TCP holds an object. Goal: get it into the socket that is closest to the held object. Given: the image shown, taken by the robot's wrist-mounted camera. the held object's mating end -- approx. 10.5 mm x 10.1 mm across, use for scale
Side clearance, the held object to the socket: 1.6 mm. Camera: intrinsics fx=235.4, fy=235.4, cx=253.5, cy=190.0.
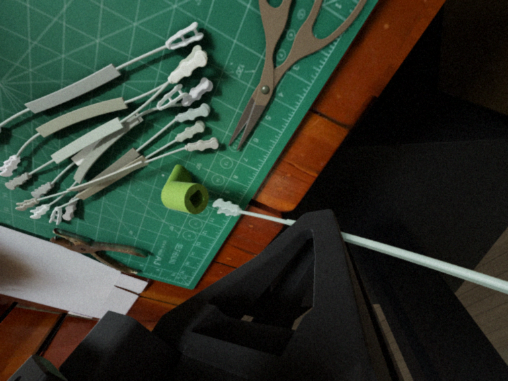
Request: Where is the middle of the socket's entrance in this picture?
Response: [197, 199]

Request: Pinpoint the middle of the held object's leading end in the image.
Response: [217, 205]

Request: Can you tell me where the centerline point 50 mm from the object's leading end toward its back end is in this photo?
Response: [255, 218]

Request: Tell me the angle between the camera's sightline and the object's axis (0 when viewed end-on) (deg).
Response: 34 degrees

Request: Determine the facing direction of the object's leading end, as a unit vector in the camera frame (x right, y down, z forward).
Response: [-0.65, -0.13, 0.75]

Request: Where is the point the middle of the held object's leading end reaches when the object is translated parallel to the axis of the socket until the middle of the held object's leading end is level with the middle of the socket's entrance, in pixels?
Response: [196, 201]

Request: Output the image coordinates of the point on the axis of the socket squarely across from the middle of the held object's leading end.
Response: [218, 202]

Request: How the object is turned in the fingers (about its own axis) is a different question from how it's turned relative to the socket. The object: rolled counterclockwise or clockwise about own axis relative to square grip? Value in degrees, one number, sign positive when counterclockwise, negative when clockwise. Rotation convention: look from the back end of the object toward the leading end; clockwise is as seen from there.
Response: -2

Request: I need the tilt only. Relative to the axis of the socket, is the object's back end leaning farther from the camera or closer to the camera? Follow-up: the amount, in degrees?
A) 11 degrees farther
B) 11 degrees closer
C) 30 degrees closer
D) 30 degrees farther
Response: B

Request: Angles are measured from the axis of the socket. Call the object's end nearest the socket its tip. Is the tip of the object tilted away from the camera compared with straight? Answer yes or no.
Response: yes

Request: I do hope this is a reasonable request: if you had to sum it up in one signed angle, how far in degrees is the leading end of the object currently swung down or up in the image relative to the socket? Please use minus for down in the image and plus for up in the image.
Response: +4°

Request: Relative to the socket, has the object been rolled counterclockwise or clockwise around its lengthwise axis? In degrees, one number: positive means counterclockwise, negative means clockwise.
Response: +1

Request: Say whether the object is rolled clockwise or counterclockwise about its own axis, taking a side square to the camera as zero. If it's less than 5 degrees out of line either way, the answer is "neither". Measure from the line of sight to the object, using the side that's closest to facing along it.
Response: Clockwise
